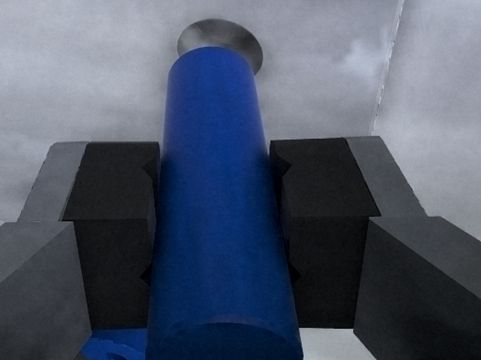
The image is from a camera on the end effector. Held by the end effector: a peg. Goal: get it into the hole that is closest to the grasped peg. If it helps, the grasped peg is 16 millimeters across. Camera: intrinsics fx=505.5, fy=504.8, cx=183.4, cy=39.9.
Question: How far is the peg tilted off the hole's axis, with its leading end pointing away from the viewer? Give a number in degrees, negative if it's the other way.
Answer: 11
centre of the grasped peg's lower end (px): x=210, y=82
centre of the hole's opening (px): x=218, y=54
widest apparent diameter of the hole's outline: 86 px
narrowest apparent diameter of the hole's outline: 64 px
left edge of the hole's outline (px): x=177, y=43
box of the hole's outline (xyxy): [177, 19, 261, 85]
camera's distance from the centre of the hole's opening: 9.9 cm
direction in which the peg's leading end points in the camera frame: [0.02, -0.51, 0.86]
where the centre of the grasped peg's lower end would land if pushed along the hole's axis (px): x=218, y=54
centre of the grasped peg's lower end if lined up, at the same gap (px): x=211, y=81
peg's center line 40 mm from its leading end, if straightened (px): x=150, y=300
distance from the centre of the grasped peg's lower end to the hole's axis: 0.1 mm
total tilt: 15 degrees
